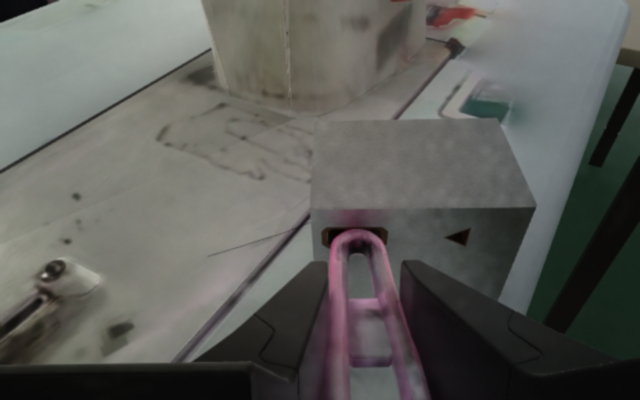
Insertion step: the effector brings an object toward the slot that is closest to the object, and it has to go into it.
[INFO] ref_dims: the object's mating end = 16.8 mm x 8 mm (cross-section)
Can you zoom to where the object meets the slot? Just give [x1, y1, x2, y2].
[220, 120, 500, 400]
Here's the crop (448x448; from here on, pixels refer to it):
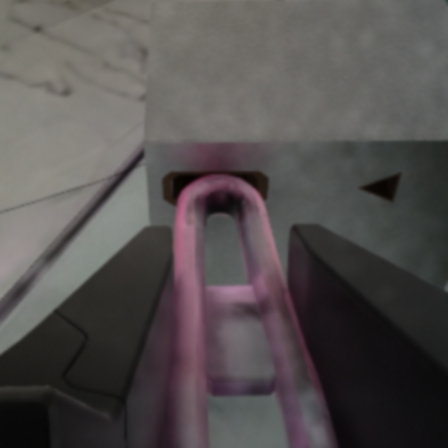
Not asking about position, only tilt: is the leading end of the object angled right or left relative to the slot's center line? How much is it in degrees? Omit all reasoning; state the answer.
2 deg left
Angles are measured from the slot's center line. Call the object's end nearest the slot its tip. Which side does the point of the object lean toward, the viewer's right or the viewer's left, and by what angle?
The viewer's left, 2°
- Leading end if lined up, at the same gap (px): [215, 193]
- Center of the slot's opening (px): [215, 189]
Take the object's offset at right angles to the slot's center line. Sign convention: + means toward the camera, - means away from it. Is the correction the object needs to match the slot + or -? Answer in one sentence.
The correction is -.
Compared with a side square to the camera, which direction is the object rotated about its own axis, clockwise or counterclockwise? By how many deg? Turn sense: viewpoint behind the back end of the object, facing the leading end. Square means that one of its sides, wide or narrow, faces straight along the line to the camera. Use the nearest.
6 deg clockwise
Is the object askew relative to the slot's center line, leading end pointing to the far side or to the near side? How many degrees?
20 deg to the far side
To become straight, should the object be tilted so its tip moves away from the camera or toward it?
It should be tilted so its tip moves toward the camera.
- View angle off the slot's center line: 49 deg
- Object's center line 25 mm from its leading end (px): [226, 260]
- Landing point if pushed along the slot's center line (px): [217, 183]
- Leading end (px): [217, 188]
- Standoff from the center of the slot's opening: 1.3 mm
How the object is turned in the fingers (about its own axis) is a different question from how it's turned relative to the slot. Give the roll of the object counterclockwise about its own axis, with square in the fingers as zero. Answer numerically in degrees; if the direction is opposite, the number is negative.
1
